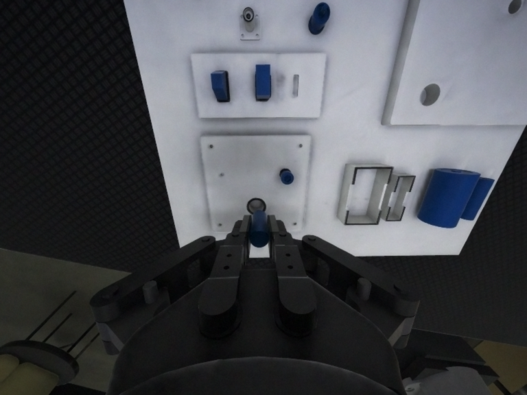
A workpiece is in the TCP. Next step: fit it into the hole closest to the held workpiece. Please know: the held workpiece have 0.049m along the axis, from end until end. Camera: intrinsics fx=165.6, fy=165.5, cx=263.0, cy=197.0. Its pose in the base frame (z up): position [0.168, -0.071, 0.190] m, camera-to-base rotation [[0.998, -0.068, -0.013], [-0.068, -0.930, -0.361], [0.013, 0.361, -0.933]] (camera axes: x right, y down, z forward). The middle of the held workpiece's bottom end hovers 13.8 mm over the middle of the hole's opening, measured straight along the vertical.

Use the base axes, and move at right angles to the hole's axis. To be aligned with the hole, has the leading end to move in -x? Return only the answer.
Yes
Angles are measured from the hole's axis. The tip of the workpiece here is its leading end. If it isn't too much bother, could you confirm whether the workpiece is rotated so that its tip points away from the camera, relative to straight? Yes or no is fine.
Yes
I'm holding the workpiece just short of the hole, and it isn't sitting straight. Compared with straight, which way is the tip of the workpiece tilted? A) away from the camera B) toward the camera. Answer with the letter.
A
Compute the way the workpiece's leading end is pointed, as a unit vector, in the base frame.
[-0.01, -0.11, -0.99]
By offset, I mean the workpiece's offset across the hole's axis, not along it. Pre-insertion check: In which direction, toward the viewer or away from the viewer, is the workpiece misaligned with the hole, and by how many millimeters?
Away from the viewer, 5.3 mm
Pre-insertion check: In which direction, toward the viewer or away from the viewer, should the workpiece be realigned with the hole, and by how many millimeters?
Toward the viewer, 5.3 mm
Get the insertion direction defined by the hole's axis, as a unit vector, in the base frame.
[0.00, 0.00, -1.00]
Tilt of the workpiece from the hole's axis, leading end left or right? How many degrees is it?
0.1° left
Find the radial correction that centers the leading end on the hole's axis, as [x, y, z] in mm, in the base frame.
[-3.4, 5.7, 0.0]
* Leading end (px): (259, 216)
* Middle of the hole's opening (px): (256, 206)
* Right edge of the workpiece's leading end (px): (266, 216)
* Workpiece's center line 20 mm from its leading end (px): (259, 224)
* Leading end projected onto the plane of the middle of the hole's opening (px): (259, 211)
